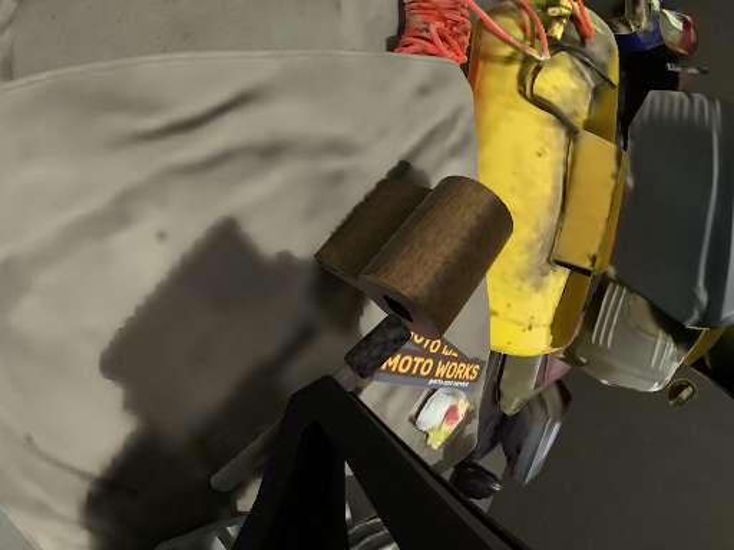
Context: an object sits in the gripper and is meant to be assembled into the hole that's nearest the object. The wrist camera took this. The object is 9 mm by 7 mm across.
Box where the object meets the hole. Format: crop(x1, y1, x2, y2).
crop(320, 280, 490, 450)
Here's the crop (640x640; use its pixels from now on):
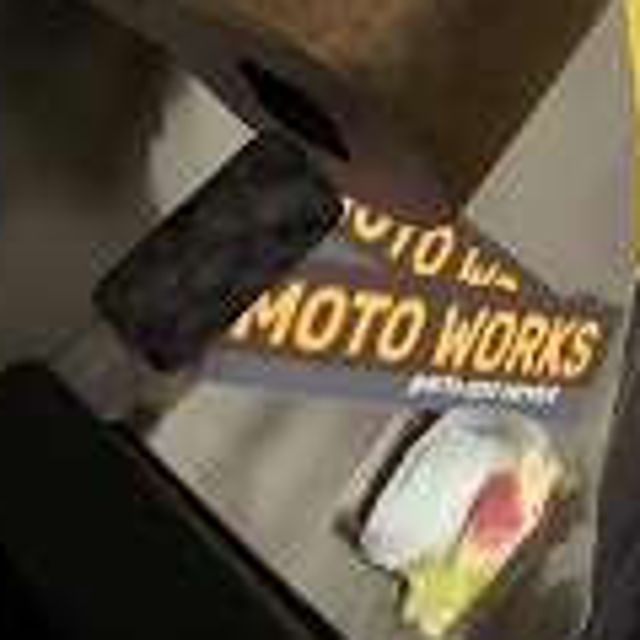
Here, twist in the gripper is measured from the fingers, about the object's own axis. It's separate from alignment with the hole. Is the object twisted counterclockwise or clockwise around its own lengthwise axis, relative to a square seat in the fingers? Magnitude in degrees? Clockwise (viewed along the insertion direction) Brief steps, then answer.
Across its leading end, its midline runs from (289, 141) to (340, 188)
Square in the fingers, that would run from (291, 144) to (337, 185)
So it's rolled about 7° clockwise
Final answer: clockwise, 7°
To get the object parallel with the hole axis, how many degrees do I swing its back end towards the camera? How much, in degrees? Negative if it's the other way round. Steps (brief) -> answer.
If it were straight, the object would be seen about 77° from end-on
It's seen about 85° from end-on
Its back end leans 85 - 77 = 8° farther from the camera, so its leading end points closer to the camera
Final answer: 8
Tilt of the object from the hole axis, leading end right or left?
right
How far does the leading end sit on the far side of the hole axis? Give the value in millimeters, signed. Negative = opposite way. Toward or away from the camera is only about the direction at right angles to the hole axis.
-9.6
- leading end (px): (314, 164)
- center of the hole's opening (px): (294, 111)
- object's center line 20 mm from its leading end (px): (123, 341)
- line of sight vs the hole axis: 75°
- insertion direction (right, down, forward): [0.62, -0.73, 0.27]
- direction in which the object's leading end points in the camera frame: [0.73, -0.67, 0.11]
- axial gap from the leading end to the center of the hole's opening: 4.9 mm
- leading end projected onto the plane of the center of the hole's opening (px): (351, 116)
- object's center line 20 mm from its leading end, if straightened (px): (151, 368)
